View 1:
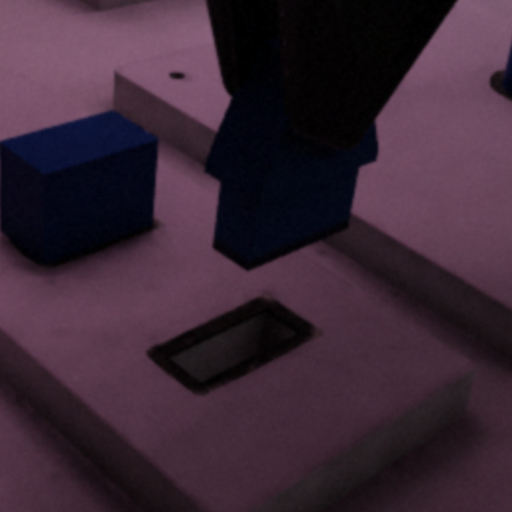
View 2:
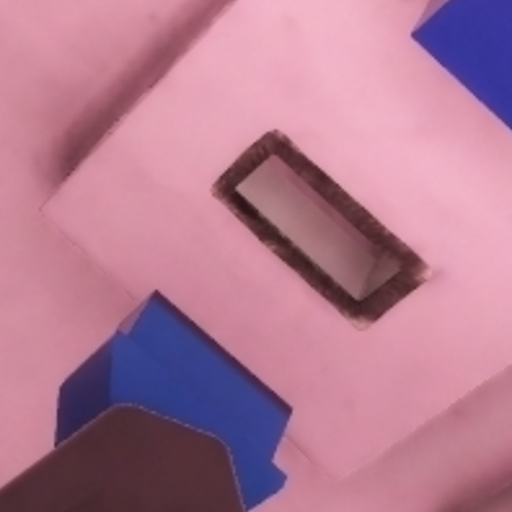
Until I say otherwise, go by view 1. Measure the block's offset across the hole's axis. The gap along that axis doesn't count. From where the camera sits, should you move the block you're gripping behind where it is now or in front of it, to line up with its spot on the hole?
Behind
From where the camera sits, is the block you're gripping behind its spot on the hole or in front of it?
In front
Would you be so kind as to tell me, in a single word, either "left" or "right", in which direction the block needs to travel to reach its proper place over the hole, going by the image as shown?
left
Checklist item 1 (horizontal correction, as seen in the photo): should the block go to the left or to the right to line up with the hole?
Left
